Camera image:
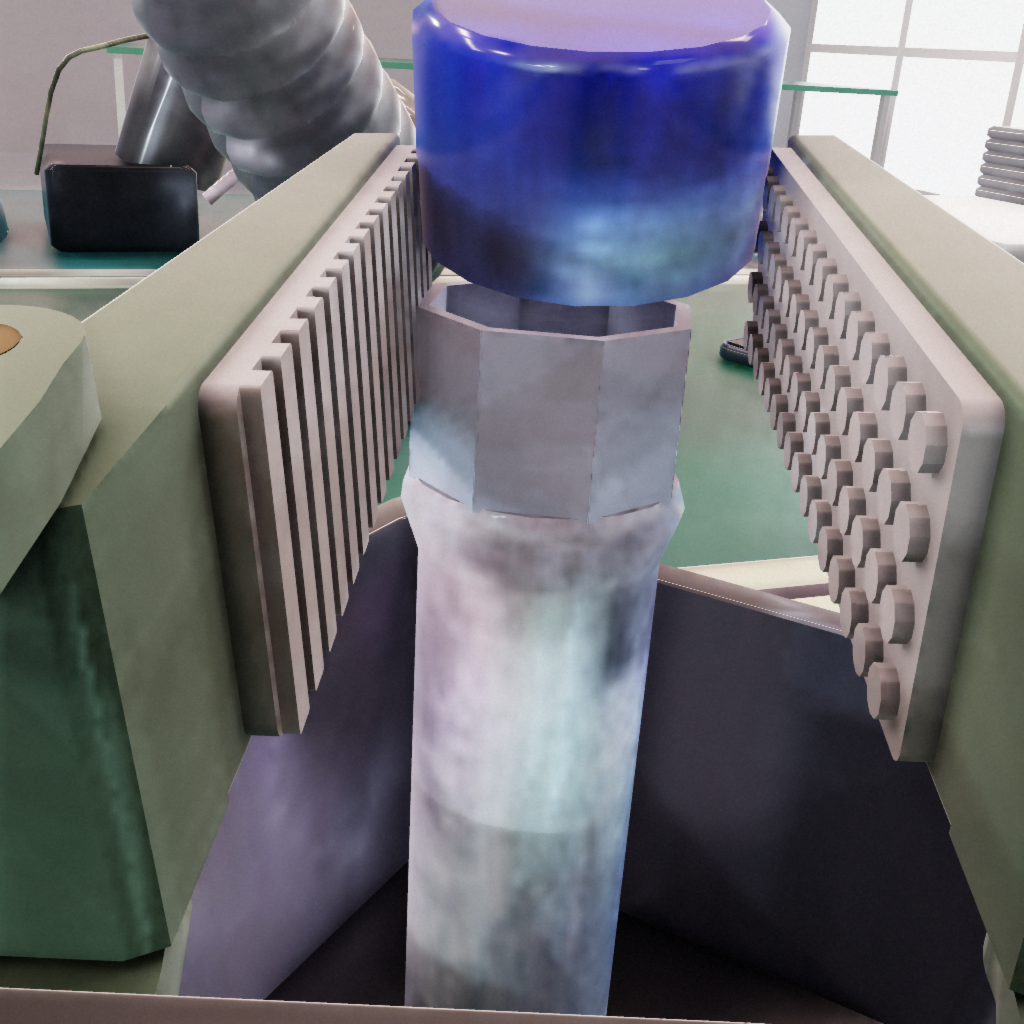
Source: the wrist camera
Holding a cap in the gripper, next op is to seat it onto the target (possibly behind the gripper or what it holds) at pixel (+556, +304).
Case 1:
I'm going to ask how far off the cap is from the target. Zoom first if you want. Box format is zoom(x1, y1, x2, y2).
zoom(210, 0, 830, 620)
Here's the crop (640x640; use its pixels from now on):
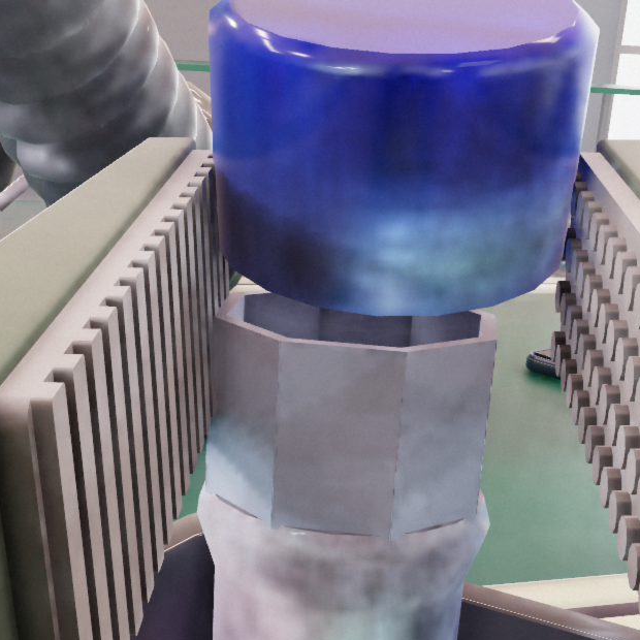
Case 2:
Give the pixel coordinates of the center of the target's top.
[357, 314]
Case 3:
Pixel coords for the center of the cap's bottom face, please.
[389, 233]
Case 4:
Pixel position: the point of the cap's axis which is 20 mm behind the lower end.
[402, 20]
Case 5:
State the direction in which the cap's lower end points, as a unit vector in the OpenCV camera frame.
[-0.02, 0.78, 0.62]
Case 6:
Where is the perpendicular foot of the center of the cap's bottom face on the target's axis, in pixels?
[363, 239]
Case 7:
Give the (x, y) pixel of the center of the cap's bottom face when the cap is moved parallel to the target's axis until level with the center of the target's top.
[383, 306]
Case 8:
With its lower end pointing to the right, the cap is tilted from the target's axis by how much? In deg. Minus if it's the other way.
+1
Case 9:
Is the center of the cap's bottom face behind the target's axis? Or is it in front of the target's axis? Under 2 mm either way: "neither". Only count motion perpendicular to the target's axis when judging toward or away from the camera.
Behind
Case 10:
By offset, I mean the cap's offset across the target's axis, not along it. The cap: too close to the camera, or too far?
Too far
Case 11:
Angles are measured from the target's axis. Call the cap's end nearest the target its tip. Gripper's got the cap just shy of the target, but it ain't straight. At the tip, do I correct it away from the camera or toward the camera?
Toward
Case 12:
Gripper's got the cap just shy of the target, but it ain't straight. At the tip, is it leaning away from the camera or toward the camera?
Away
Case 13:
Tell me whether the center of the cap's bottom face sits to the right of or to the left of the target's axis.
Right
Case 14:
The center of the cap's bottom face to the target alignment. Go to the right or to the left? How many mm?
Left, 2.5 mm
